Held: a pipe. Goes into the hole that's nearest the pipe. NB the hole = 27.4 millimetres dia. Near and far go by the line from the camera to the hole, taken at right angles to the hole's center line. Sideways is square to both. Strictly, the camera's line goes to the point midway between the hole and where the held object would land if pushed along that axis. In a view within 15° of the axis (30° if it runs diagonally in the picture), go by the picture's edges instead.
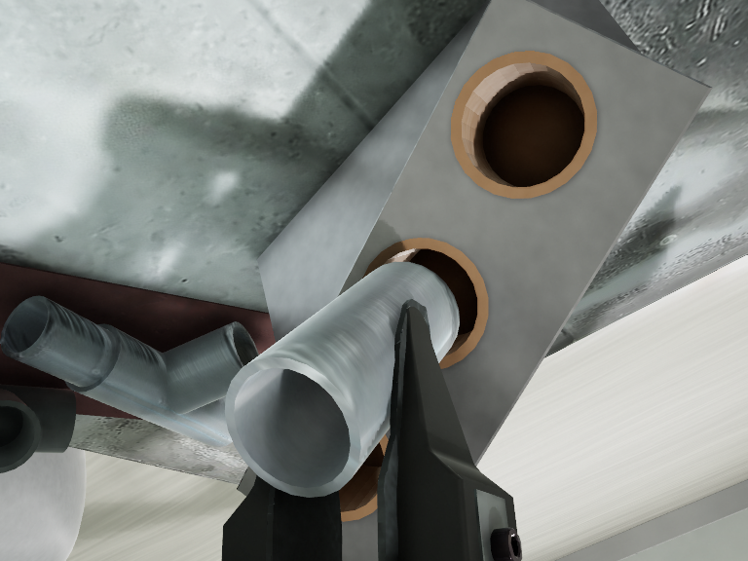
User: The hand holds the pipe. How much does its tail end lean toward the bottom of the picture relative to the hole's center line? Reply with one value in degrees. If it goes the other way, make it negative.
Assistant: 6
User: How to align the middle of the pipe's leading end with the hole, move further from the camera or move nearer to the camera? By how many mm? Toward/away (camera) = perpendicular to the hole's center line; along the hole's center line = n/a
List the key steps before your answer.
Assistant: Leading end at (406, 313), hole at (421, 305)
Gap along the axis ≈ 12.3 mm
Pushed straight in, it lands at (420, 305)
Its miss has a component of 1.6 px further from the camera
Scale that way ≈ 3.96 px/mm
Offset = 1.6 / 3.96 = 0.4 mm
Answer: nearer, 0.4 mm
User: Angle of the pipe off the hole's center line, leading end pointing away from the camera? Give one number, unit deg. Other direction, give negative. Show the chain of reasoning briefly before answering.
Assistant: Leading end at (406, 313)
50 mm back along its center line: (299, 419)
If it were straight, that would be at (324, 364)
The difference has a component of 53.1 px further from the camera
At about 5.61 px/mm, that's 53.1 / 5.61 = 9.5 mm
Its tail end leans asin(9.5 / 50) = 11° that way, so its leading end points nearer to the camera
Answer: -11
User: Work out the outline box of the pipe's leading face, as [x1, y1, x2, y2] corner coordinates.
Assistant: [356, 261, 459, 364]
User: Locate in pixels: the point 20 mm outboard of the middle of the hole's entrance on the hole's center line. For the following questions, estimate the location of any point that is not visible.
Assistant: (399, 318)
